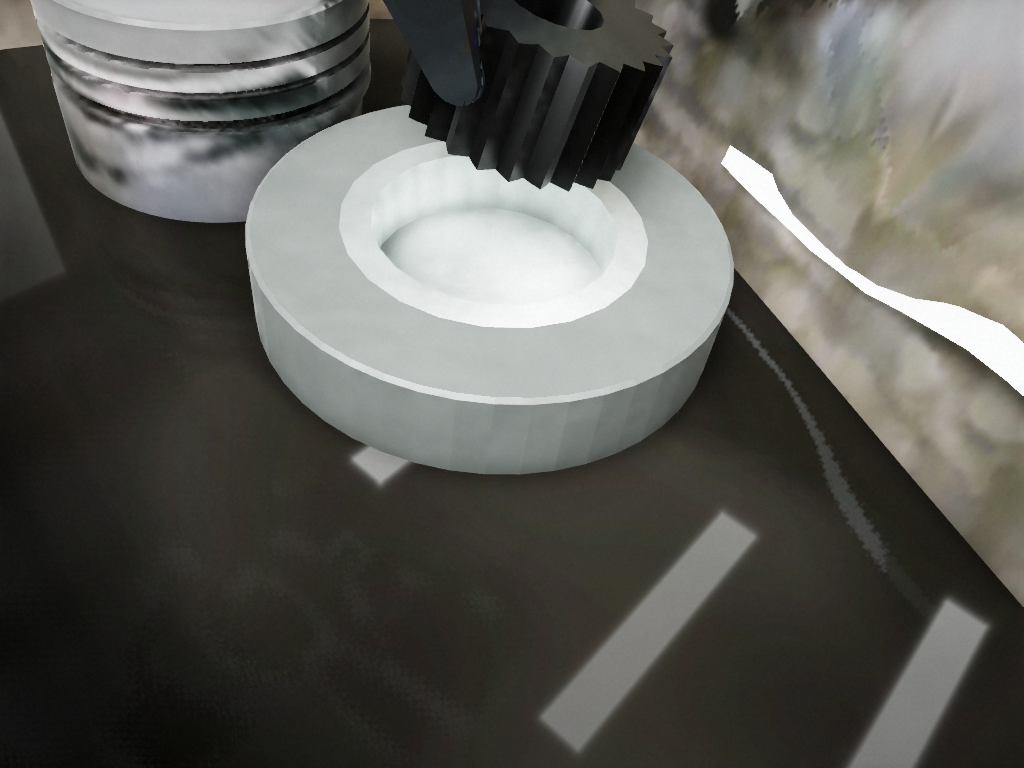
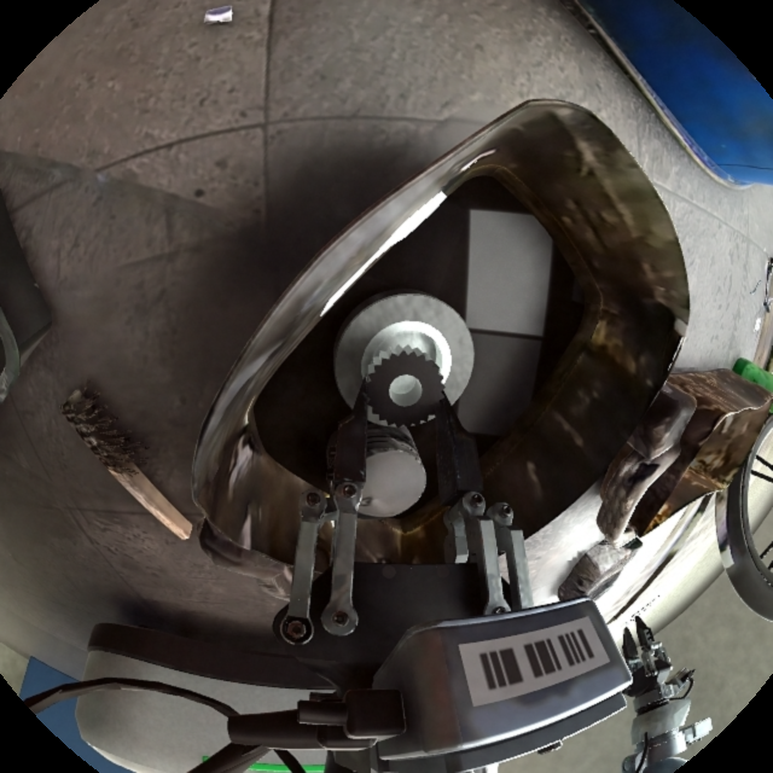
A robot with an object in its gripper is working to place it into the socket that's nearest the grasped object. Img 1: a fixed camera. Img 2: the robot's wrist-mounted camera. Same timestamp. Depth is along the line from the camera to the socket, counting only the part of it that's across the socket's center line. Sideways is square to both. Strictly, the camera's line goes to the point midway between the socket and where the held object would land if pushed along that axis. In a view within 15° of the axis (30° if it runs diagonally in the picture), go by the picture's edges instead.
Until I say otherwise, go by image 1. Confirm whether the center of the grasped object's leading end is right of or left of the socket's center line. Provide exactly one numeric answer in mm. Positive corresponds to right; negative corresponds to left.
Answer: 1.1

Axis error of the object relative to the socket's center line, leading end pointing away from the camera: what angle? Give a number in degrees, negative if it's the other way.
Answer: -3

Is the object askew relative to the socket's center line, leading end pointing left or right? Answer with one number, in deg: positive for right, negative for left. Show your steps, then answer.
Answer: Leading end at (514, 121)
20 mm back along its center line: (554, 6)
If it were straight, that would be at (528, 3)
The difference has a component of 26.4 px right
At about 6.54 px/mm, that's 26.4 / 6.54 = 4.0 mm
Its rear end leans asin(4.0 / 20) = 12° that way, so its leading end points left
Answer: -12

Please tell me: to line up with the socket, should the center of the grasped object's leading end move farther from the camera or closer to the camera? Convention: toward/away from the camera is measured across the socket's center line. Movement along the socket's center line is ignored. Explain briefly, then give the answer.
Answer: Image 1: leading end at (514, 121), socket at (495, 222)
Image 2: leading end at (401, 380), socket at (407, 366)
Let g be the gap along the axis, d the offset away from image 1's camera, and s the offset to the right in image 1
s ≈ 1.1 mm
In image 1 it looks 17.0 mm out along the axis: 0.81 g + 0.59 d = 17.0
In image 2 it looks -6.8 mm across the axis (right is positive): -0.98 d + 0.2 s = -6.8
Solving: g = 15.8 mm, d = 7.2 mm
Answer: closer
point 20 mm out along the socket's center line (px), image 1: (507, 120)
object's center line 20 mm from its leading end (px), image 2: (405, 390)
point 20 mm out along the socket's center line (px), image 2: (416, 380)
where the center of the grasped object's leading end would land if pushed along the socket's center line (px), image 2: (395, 368)
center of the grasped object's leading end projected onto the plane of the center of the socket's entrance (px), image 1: (504, 199)

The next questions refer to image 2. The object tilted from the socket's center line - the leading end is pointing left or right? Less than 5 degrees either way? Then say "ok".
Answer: ok

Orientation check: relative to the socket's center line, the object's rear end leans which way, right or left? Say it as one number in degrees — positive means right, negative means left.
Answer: -1
